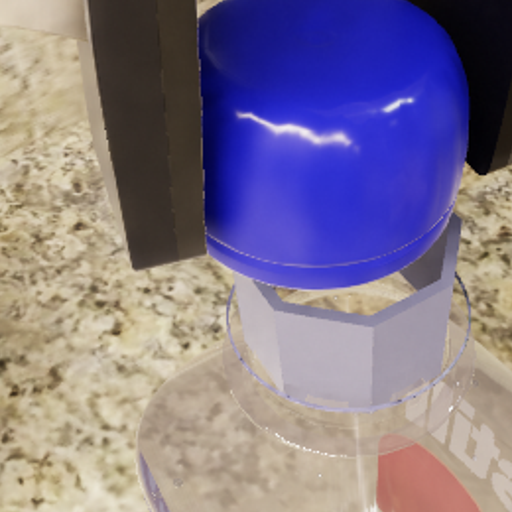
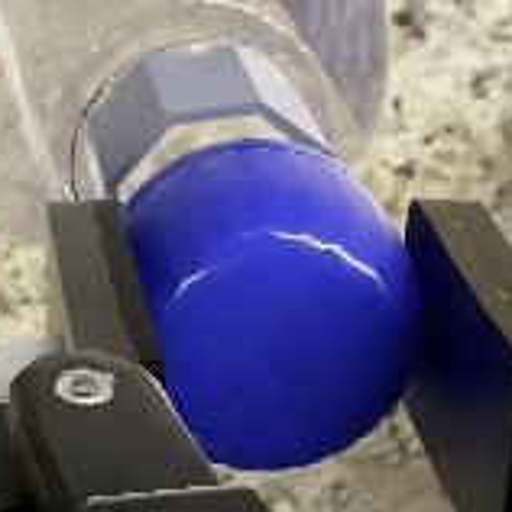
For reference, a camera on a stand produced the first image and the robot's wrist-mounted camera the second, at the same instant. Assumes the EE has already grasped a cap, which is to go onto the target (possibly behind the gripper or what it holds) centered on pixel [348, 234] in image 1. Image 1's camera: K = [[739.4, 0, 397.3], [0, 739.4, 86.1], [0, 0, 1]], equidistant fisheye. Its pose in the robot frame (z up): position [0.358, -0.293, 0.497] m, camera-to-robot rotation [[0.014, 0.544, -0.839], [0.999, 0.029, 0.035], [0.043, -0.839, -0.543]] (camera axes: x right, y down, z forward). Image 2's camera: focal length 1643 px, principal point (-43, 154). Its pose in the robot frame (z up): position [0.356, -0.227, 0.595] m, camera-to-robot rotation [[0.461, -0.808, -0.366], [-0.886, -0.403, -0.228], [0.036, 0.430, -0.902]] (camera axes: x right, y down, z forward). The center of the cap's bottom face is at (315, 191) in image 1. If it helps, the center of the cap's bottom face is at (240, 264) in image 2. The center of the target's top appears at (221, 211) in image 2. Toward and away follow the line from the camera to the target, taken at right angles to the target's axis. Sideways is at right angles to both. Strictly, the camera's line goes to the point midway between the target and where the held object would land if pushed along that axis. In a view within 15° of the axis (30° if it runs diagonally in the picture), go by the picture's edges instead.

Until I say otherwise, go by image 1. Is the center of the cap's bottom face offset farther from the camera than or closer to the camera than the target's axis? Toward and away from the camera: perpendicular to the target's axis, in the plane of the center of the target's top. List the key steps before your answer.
Image 1: leading end at (315, 191), target at (348, 234)
Image 2: leading end at (240, 264), target at (221, 211)
Let g be the gap along the axis, d the offset away from image 1's camera, and s the offset to the right in image 1
s ≈ -3.7 mm
In image 1 it looks 4.9 mm out along the axis: 0.71 g + 0.7 d + 0.02 s = 4.9
In image 2 it looks -0.2 mm across the axis (right is positive): -0.72 d - 0.69 s = -0.2
Solving: g = 3.2 mm, d = 3.8 mm
Final answer: farther

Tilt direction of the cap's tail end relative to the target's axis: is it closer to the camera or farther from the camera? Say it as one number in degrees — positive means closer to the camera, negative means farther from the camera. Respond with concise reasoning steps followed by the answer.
If it were straight, the cap would be seen about 49° from end-on
It's seen about 47° from end-on
Its tail end leans 49 - 47 = 2° closer to the camera, so its leading end points farther from the camera
Final answer: +2

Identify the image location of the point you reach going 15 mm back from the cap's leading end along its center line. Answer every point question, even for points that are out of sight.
(316, 81)

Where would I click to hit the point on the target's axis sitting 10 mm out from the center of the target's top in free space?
(348, 166)

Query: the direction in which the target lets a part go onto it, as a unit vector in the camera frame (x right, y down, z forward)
[-0.04, 0.84, 0.54]

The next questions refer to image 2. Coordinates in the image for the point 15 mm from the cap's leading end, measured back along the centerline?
(268, 333)

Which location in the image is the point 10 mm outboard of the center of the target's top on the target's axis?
(239, 255)

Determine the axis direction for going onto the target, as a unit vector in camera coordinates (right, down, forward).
[-0.04, -0.43, 0.90]

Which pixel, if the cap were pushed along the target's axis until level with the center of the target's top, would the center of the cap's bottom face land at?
(235, 250)

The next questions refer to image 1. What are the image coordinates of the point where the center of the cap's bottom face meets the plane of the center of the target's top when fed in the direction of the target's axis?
(315, 212)

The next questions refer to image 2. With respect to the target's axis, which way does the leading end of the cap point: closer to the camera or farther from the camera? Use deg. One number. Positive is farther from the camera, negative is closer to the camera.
+2
